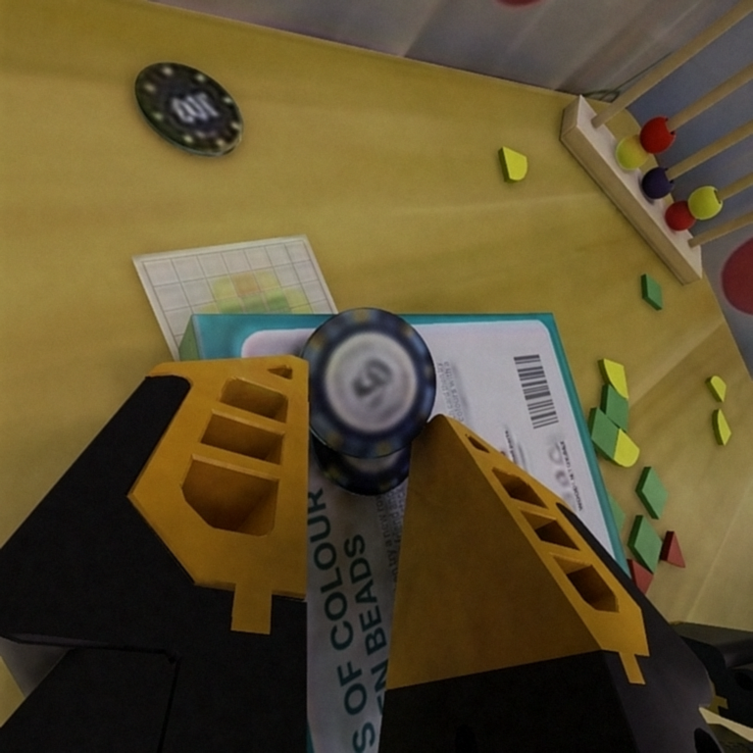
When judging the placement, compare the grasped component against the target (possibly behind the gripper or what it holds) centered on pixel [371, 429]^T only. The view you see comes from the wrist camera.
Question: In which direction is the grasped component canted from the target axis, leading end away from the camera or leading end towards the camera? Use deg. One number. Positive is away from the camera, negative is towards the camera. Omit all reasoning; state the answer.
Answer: 11.5

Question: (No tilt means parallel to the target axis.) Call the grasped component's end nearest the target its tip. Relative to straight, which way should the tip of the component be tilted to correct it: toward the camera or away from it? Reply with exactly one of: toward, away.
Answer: toward

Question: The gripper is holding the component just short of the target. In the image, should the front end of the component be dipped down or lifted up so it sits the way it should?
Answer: down

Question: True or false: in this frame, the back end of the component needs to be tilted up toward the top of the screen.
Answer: True

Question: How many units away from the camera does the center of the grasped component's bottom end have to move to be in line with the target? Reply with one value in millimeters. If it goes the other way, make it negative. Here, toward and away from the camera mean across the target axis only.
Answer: 7
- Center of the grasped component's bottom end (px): (367, 382)
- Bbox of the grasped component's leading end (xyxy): [294, 309, 431, 456]
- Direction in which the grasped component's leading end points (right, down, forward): [-0.39, 0.05, 0.92]
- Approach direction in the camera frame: [-0.52, 0.23, 0.82]
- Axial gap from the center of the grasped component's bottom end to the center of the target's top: 17 mm
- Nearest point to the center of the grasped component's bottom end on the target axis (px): (403, 422)
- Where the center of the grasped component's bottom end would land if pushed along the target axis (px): (339, 395)
